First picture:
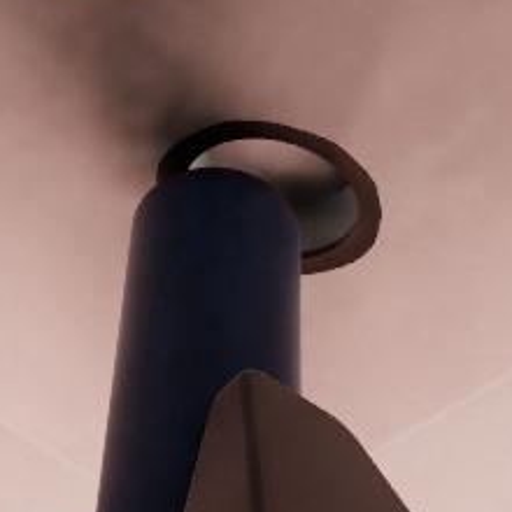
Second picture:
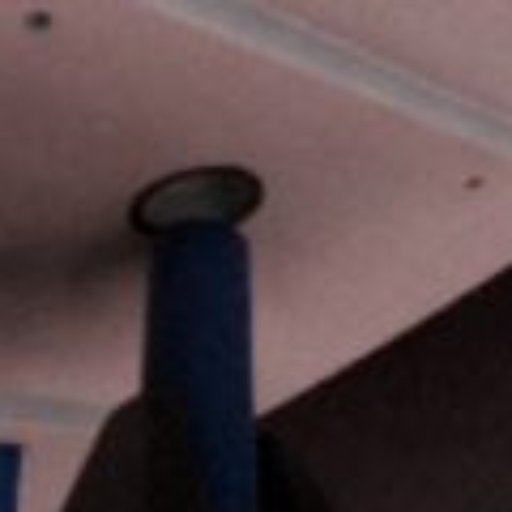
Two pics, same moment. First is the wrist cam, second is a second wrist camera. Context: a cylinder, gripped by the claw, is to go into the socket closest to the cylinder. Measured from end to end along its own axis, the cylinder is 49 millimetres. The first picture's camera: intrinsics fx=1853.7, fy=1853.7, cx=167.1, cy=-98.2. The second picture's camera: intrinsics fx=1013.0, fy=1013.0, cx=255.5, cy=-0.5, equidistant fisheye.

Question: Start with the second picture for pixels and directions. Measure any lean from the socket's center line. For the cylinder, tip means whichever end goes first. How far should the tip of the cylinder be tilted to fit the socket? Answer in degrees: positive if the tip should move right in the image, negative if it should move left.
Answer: -11°
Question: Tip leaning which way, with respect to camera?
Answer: Away from the camera.
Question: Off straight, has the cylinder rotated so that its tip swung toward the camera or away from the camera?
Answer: Away from the camera
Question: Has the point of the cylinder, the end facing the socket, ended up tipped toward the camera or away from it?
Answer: Away from it
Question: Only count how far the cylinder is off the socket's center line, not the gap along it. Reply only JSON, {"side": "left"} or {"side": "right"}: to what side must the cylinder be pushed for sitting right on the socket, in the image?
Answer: {"side": "right"}
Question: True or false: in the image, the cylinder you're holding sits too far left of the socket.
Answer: True
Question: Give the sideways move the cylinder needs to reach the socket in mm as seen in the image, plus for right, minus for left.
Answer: +1.2 mm
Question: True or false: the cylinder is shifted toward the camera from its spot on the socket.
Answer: False
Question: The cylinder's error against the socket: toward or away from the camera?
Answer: Away
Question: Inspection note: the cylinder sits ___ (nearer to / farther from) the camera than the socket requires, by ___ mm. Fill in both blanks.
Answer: Farther from, 4.2 mm
